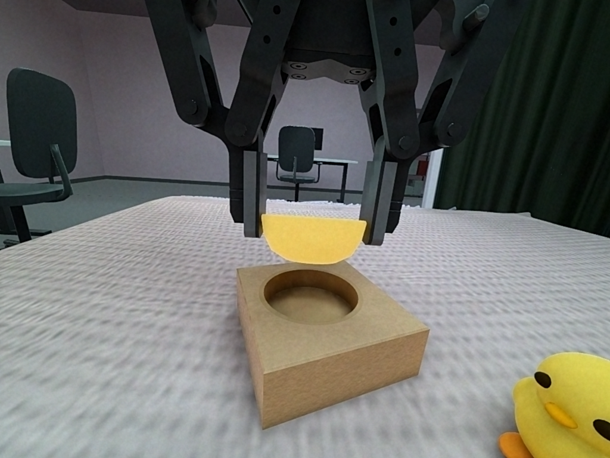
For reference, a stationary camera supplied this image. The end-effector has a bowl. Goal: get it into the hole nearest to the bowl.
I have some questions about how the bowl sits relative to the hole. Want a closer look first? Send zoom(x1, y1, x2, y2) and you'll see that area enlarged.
zoom(240, 230, 420, 410)
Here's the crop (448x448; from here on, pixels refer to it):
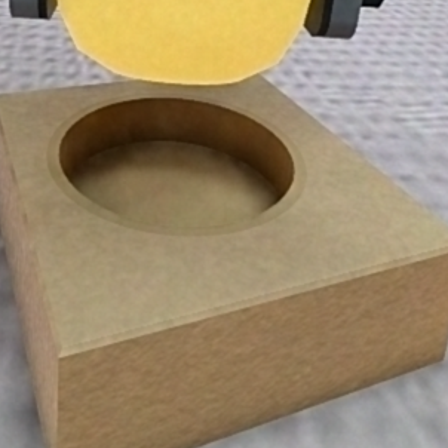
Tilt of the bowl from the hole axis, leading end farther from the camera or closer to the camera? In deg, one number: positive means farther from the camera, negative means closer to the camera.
-15
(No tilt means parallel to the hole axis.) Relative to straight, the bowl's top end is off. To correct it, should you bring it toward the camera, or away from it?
toward
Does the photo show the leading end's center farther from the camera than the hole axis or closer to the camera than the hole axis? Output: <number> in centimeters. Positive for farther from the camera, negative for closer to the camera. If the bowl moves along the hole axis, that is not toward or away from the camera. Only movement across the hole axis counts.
-0.18
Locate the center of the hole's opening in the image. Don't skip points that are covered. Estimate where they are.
(176, 150)
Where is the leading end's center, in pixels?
(175, 71)
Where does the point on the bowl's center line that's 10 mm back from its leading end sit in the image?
(179, 20)
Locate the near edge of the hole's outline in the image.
(171, 226)
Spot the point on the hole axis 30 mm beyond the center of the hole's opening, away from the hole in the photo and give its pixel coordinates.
(187, 11)
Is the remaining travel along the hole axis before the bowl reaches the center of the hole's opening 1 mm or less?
no
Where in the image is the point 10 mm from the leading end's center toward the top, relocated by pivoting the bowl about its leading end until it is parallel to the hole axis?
(179, 22)
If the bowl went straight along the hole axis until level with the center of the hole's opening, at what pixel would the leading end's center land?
(169, 154)
